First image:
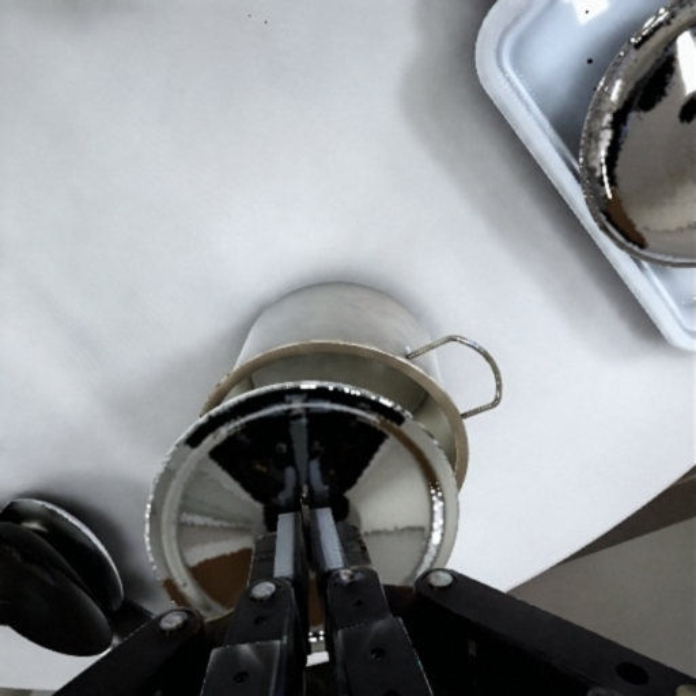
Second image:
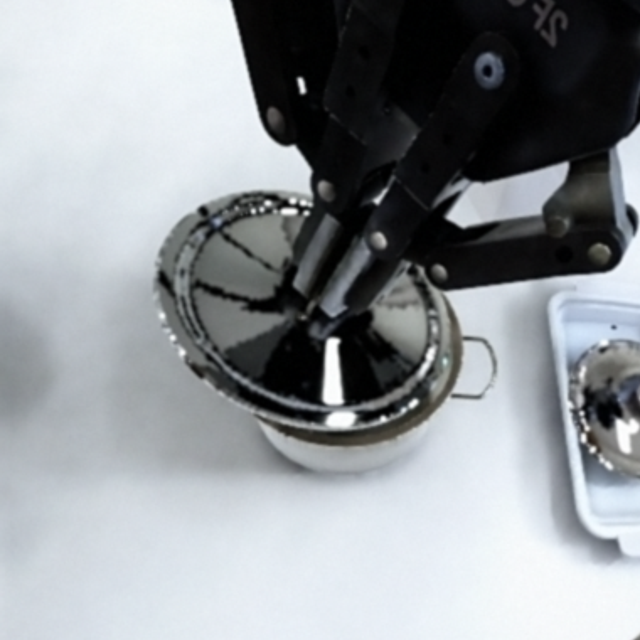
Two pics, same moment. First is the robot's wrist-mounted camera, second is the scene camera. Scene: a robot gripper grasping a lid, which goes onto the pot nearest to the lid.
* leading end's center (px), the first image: (307, 525)
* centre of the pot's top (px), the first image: (331, 462)
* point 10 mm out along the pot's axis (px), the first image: (329, 481)
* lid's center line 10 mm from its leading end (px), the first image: (308, 545)
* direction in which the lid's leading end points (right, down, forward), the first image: [-0.12, -0.28, 0.95]
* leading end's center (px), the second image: (324, 305)
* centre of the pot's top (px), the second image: (349, 336)
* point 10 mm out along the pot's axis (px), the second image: (350, 324)
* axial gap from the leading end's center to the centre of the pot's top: 23.6 mm
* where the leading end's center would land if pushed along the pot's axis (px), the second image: (326, 335)
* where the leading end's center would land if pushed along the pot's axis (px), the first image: (313, 475)
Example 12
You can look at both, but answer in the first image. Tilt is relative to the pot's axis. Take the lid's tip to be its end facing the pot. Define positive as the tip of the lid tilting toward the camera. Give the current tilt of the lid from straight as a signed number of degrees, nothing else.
-12.6
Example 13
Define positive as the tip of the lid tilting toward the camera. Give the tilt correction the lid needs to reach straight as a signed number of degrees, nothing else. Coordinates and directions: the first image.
12.6
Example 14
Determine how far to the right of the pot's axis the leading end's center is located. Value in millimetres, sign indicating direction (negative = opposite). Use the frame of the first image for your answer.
-5.6
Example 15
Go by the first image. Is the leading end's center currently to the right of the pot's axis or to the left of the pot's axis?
left
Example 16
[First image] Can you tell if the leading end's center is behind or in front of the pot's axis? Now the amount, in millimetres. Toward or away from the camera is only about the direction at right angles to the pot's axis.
behind, 6.9 mm
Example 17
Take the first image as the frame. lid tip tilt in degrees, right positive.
-7.4
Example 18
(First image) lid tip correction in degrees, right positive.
7.4
